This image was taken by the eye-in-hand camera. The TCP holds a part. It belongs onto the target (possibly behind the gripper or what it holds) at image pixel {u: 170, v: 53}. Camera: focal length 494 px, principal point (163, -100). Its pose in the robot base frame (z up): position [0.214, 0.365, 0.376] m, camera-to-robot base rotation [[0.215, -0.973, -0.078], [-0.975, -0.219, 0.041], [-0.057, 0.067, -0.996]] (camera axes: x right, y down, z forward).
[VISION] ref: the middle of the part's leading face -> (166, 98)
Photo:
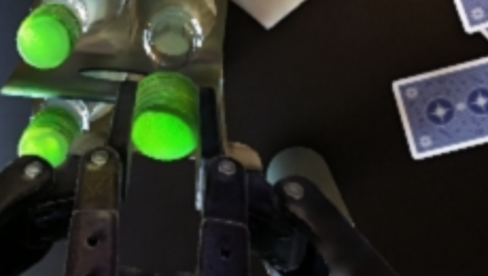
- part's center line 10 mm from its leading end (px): (165, 117)
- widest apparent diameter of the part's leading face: 67 px
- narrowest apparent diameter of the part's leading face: 54 px
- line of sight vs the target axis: 21.3°
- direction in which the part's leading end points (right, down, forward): [0.04, -0.33, 0.94]
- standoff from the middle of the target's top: 29.9 mm
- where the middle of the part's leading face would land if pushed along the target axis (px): (170, 67)

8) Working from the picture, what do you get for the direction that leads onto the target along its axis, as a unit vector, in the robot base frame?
[0.00, 0.00, -1.00]

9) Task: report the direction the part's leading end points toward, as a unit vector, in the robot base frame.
[0.25, 0.07, -0.96]

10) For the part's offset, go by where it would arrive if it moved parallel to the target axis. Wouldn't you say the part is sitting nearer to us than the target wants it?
No

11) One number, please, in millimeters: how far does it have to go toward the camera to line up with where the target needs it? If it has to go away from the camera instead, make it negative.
+5.9 mm

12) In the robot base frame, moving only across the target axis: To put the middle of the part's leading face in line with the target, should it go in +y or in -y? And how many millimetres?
1.1 mm +y

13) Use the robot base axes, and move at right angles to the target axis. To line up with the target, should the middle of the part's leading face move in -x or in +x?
+x

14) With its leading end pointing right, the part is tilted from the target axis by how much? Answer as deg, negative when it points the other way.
-2.2

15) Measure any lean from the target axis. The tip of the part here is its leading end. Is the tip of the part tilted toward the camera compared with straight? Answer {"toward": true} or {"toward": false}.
{"toward": true}

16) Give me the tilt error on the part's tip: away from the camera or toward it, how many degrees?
Toward the camera, 15.1°
